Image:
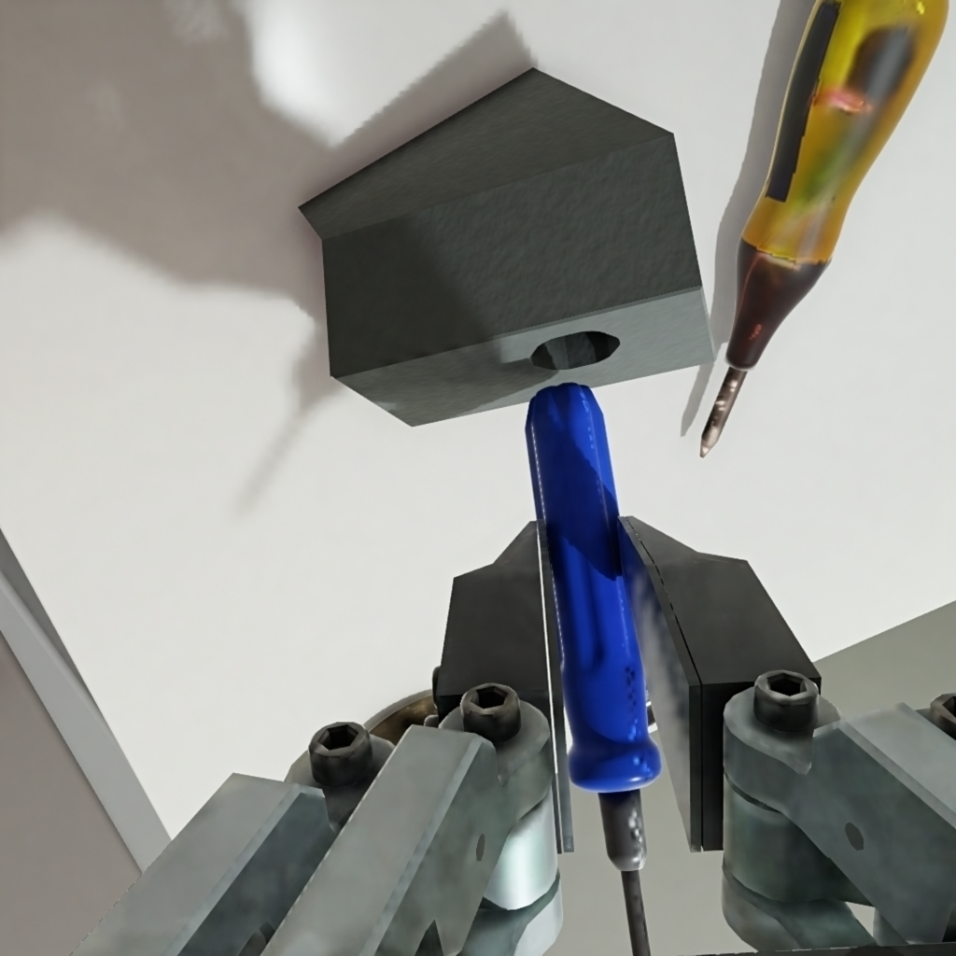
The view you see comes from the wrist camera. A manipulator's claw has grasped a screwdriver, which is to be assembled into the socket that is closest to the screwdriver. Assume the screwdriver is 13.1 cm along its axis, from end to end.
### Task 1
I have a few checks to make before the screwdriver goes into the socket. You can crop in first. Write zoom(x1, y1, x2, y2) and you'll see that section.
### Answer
zoom(410, 270, 800, 660)
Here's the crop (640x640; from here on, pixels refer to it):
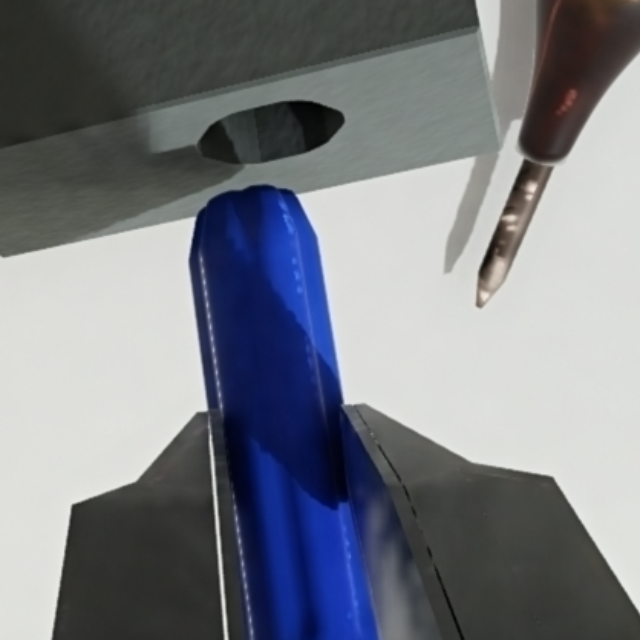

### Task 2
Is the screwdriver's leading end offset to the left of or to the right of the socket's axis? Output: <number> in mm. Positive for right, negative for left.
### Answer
-3.5

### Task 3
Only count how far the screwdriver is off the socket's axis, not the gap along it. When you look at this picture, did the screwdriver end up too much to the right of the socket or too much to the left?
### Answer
left

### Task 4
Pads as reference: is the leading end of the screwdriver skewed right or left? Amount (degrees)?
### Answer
3.5° left

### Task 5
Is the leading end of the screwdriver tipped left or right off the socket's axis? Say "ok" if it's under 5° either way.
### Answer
ok

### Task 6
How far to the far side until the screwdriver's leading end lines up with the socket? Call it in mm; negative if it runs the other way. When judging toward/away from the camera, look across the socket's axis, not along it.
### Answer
-2.7

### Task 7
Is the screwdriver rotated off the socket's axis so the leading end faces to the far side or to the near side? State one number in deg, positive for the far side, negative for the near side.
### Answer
-1.1

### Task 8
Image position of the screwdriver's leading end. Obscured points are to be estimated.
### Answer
(245, 197)

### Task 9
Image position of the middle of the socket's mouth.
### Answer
(269, 134)

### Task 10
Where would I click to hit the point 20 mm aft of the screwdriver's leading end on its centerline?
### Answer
(271, 375)

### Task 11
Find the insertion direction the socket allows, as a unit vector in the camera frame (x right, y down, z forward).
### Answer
[-0.10, -0.96, 0.25]

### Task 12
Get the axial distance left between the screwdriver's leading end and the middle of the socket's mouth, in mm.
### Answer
5.7

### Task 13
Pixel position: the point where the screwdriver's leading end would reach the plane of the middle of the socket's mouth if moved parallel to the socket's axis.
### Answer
(239, 148)
